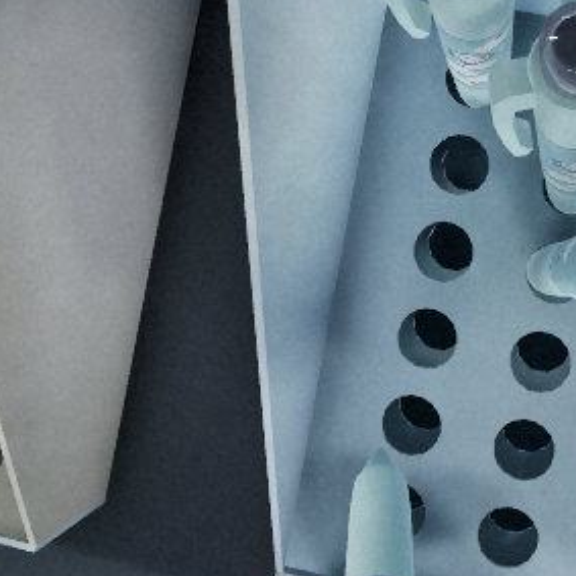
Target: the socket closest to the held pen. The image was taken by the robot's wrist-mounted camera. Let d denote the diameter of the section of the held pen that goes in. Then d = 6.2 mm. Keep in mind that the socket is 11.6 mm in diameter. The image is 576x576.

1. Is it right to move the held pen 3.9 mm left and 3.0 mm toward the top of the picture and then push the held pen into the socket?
No. That move goes the wrong way. Swing the held pen's back end 10 degrees left and 12 degrees toward the top of the picture, pivoting on its leading end. Shift the held pen 3.9 mm right and 3.0 mm toward the top of the picture. Then push it straight in.
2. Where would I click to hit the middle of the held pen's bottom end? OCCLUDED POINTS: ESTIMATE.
[381, 453]
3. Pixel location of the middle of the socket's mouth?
[411, 425]
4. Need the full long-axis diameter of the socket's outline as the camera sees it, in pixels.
62 px
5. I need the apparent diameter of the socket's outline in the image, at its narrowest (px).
58 px
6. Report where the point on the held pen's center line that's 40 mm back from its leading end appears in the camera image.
[379, 571]
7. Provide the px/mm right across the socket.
5.1
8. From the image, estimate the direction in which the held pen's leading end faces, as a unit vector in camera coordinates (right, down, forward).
[-0.02, -0.19, 0.98]
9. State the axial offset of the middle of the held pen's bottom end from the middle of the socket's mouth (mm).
10.9 mm
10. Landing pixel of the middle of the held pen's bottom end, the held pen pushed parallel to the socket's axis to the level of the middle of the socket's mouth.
[391, 440]
